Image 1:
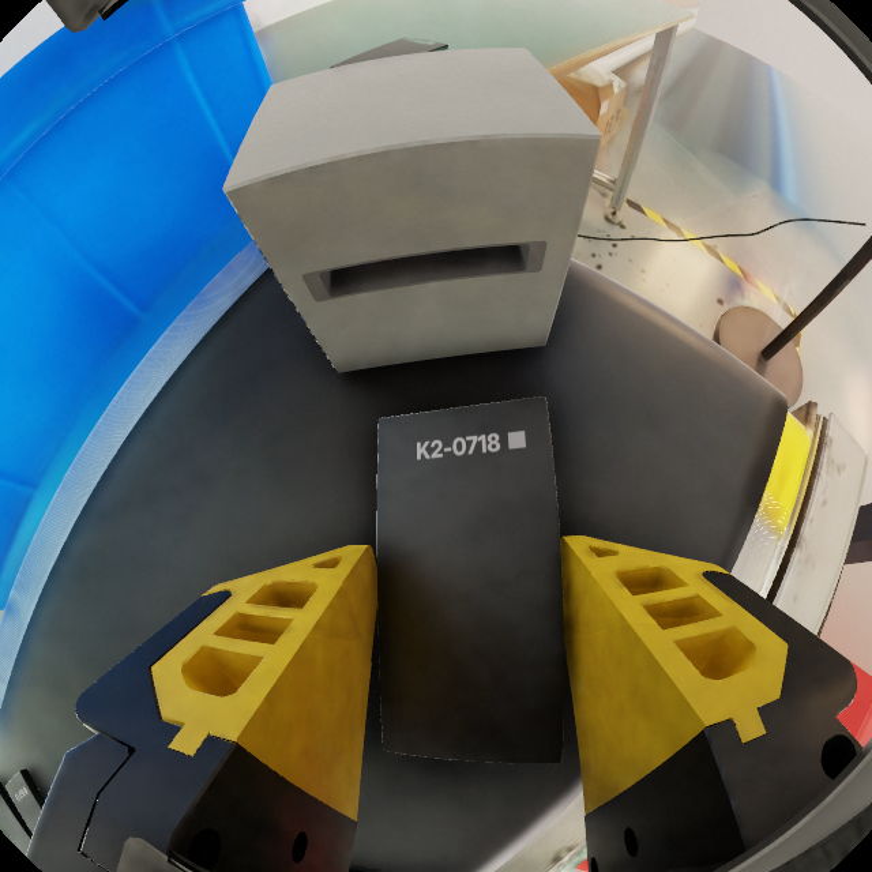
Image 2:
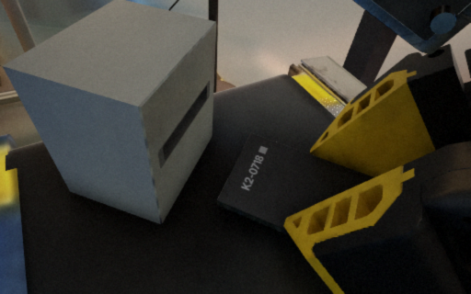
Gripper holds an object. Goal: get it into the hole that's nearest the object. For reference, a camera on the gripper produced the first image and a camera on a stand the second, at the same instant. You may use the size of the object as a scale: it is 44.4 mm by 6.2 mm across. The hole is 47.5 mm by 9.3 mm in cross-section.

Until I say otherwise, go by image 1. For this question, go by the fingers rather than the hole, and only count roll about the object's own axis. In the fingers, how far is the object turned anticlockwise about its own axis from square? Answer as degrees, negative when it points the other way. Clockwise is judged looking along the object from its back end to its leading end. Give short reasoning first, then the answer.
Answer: Across its leading end, its midline runs from [382, 421] to [546, 399]
Square in the fingers, that would run from [376, 414] to [545, 407]
So it's rolled about 13° anticlockwise
So: 13

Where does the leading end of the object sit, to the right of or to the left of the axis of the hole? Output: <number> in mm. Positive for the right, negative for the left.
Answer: 3.7

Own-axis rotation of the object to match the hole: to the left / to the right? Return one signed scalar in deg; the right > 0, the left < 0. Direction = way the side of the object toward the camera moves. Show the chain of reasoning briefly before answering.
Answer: Across its leading end, its midline runs from [382, 421] to [546, 399]
Matched to the hole, that would run from [376, 415] to [545, 407]
So it's rolled about 13° to the left
So: 13

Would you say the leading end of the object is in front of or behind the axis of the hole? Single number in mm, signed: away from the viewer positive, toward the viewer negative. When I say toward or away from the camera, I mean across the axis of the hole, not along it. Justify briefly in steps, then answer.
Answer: Image 1: leading end at [460, 410], hole at [425, 268]
Image 2: leading end at [234, 166], hole at [187, 120]
Let g be the gap along the axis, d the offset away from image 1's camera, and s the offset to the right in image 1
s ≈ 3.7 mm
In image 1 it looks 36.9 mm out along the axis: 0.74 g + 0.67 d - 0.02 s = 36.9
In image 2 it looks 16.8 mm across the axis (down is positive): 0.7 d - 0.71 s = 16.8
Solving: g = 24.8 mm, d = 27.8 mm
So: 27.8

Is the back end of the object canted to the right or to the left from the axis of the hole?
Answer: Left

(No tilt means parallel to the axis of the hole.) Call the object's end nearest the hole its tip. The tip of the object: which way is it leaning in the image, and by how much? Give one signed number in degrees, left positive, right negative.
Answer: -5°
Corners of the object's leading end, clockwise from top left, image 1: [377, 417], [545, 394], [546, 404], [386, 425]
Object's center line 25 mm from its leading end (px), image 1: [464, 507]
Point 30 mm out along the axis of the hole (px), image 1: [440, 385]
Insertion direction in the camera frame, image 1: [-0.11, -0.94, 0.32]
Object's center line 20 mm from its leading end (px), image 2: [269, 180]
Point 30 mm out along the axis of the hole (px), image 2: [248, 137]
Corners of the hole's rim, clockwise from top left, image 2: [207, 84], [206, 99], [164, 161], [162, 147]
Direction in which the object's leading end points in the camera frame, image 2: [-0.91, -0.34, 0.22]
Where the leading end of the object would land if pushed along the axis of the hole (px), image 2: [192, 153]
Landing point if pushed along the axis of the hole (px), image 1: [449, 331]

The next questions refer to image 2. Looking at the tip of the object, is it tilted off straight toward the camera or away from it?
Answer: Away

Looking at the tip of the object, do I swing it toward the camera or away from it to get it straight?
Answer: Toward
